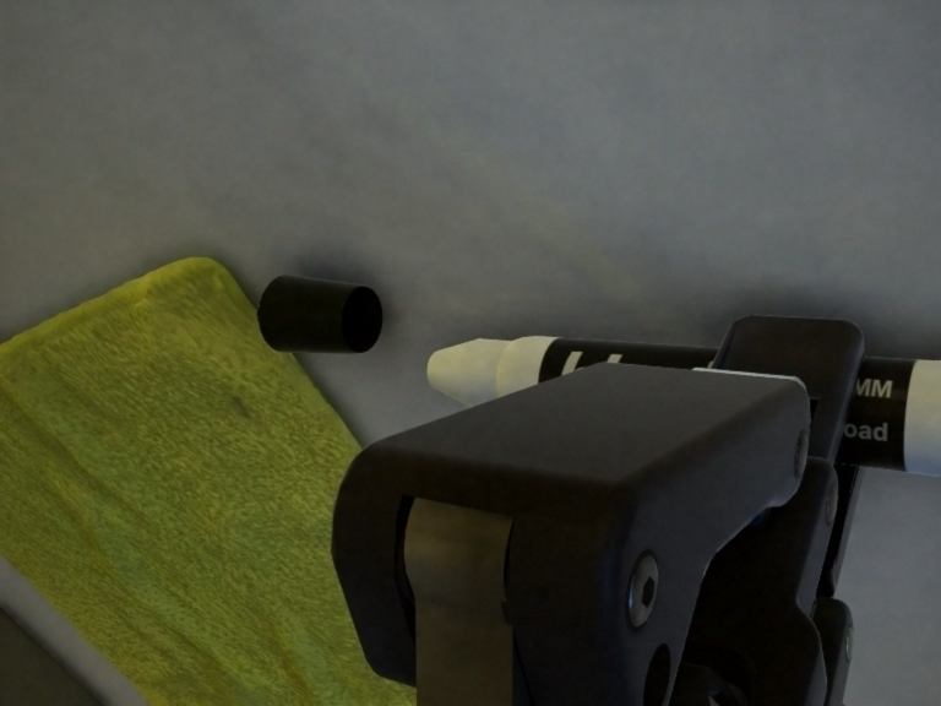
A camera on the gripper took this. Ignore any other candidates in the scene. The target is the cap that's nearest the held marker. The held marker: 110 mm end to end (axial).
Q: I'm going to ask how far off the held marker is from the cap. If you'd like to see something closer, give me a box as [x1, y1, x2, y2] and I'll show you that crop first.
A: [270, 200, 540, 470]
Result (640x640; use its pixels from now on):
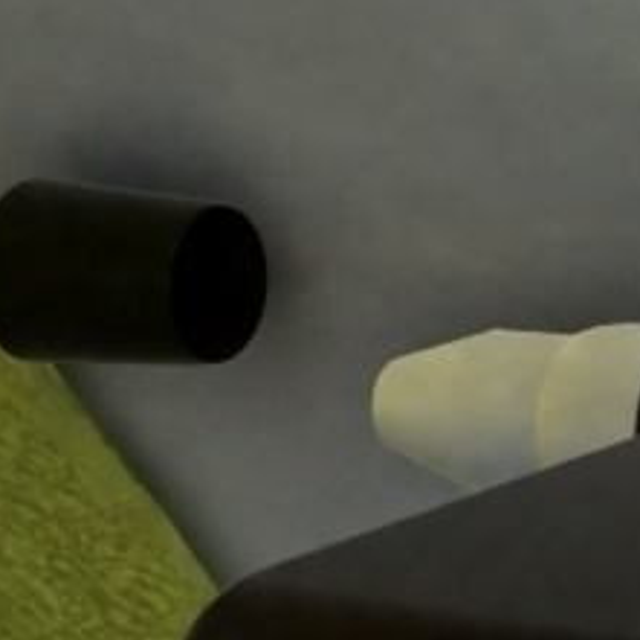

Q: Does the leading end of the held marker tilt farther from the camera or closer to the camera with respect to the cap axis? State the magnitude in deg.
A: 0°

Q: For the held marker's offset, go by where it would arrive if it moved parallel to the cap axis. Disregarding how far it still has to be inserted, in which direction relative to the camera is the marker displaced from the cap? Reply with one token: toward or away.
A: away

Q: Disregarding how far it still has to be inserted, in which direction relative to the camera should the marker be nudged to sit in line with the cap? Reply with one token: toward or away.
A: toward
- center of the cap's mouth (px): (217, 284)
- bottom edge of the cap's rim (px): (210, 363)
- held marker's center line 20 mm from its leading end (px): (593, 422)
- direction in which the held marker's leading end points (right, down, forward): [-0.85, -0.07, 0.53]
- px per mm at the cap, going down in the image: 10.7
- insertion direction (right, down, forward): [-0.85, -0.08, 0.52]
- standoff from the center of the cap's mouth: 20.5 mm
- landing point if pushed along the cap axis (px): (216, 383)
